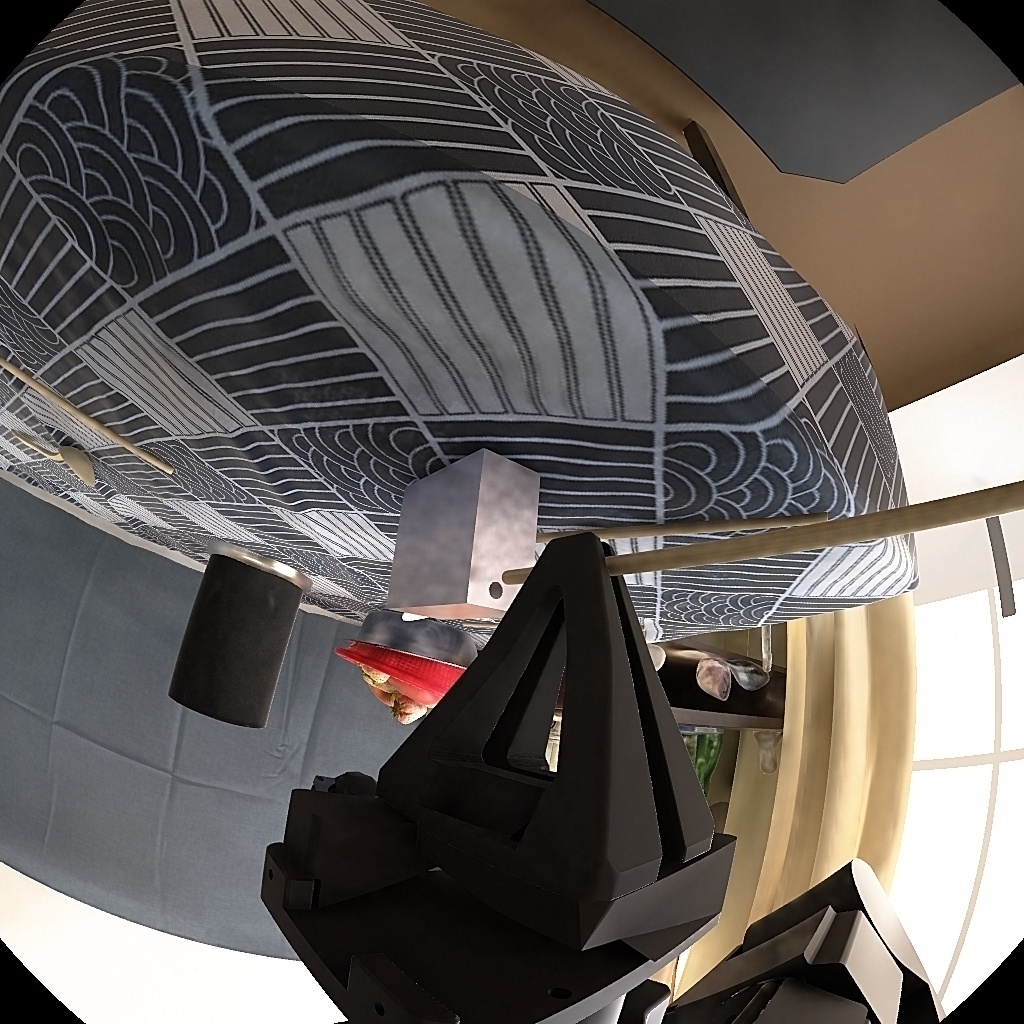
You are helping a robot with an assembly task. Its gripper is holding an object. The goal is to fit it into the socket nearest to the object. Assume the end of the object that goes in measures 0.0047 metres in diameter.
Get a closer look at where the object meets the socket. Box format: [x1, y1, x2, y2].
[440, 530, 540, 630]
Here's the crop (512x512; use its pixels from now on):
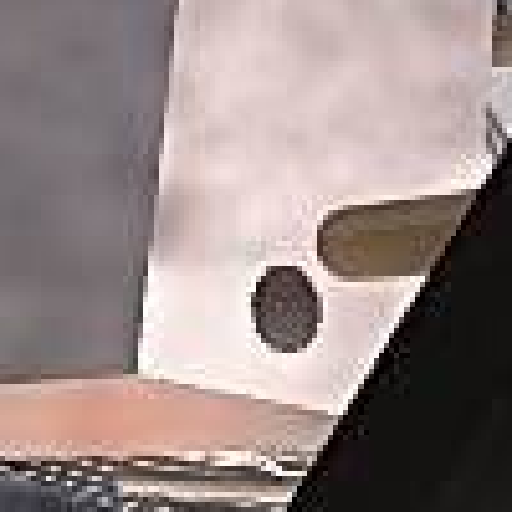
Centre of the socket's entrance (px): (286, 309)
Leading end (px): (337, 245)
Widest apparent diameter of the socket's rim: 91 px
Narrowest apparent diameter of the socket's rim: 69 px
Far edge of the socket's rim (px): (321, 304)
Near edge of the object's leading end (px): (308, 248)
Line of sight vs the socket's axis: 40°
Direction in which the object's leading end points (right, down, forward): [-0.68, 0.17, 0.72]
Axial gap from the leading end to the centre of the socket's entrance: 8 mm
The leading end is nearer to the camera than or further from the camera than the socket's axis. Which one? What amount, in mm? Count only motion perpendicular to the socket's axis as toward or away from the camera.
Nearer, 2 mm
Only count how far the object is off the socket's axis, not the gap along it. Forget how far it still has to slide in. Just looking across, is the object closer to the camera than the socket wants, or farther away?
closer
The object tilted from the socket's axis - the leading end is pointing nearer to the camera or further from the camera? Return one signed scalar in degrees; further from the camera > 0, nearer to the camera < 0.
-1
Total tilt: 2°
